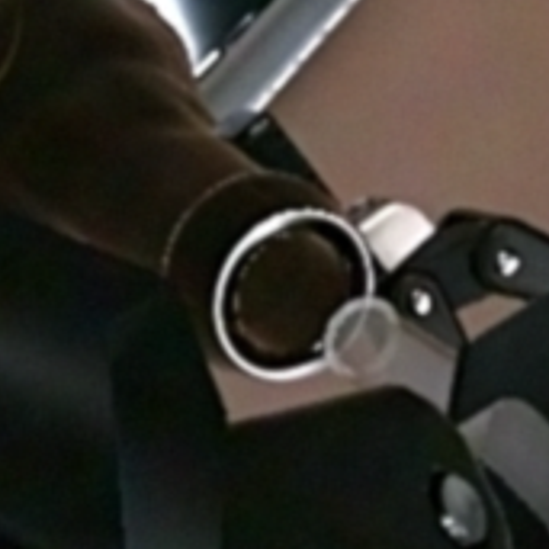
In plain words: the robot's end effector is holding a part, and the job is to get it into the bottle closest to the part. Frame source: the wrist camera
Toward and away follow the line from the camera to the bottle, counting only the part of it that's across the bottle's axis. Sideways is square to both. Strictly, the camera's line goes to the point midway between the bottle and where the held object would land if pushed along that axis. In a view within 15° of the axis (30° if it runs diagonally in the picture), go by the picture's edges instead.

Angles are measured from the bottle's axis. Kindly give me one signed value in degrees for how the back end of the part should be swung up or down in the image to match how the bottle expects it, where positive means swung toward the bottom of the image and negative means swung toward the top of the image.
-4°
